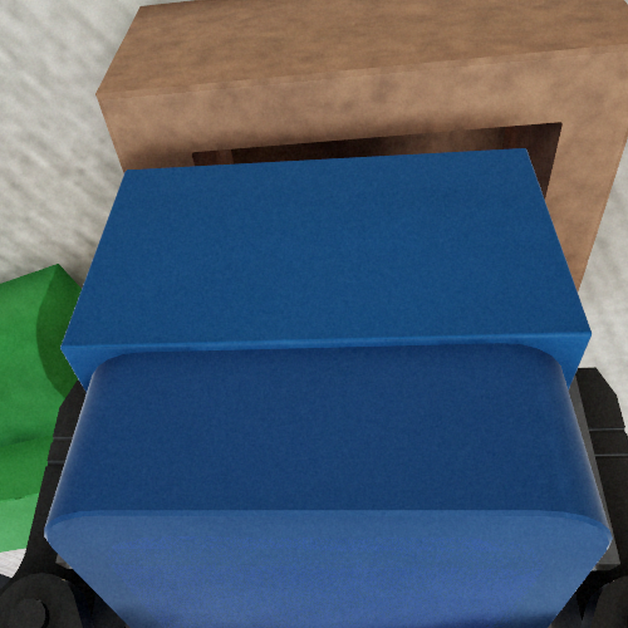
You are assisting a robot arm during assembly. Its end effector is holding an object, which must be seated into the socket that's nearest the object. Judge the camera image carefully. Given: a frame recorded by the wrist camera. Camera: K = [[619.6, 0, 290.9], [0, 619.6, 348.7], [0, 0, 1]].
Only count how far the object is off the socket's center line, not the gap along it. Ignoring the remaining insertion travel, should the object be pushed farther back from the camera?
Yes.
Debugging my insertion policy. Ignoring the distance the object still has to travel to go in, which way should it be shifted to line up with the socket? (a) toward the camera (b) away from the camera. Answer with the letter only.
b
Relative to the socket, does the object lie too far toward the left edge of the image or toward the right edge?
It lies too far toward the left edge.
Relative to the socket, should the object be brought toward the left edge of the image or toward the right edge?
It should be brought toward the right edge.
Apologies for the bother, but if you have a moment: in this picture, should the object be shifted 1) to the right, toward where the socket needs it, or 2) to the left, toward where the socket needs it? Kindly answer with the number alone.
1
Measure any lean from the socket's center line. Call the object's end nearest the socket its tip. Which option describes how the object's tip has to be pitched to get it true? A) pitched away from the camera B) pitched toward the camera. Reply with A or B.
A
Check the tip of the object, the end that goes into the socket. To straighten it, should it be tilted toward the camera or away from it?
Away from it
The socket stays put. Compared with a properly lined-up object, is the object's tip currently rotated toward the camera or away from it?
The tip is rotated 2° toward the camera.
